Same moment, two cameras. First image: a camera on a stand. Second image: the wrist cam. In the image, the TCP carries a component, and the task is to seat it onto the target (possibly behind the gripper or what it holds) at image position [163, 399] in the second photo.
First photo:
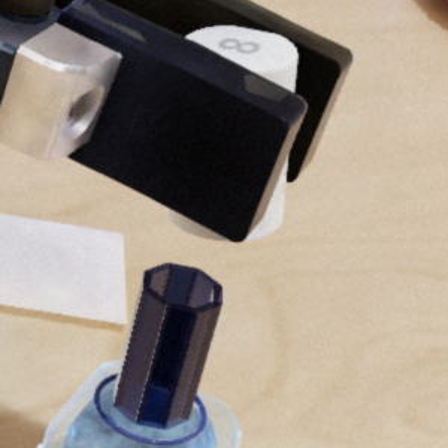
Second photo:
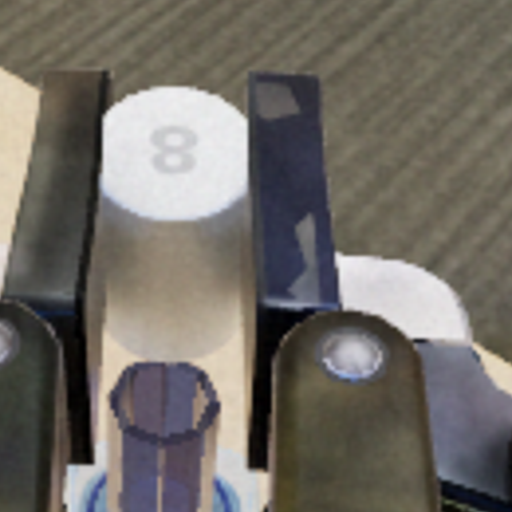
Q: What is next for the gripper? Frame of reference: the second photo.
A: Swing the component's top 10 deg to the far side, pivoting on its bottom. Move the component 3.3 mm to the near side. Then slide it straight on.
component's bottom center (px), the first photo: (223,214)
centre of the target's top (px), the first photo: (183,287)
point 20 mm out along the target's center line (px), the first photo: (212,180)
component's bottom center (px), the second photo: (171,294)
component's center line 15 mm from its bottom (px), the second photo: (172,220)
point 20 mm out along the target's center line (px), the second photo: (168,289)
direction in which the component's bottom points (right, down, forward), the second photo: [0.02, 0.64, 0.77]
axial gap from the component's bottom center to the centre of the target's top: 15.3 mm
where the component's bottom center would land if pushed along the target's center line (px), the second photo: (167,377)
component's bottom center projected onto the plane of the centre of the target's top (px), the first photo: (201,296)
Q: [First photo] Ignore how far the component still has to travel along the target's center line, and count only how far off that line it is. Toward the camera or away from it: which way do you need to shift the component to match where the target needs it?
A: Away
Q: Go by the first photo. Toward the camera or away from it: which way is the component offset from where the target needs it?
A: Toward
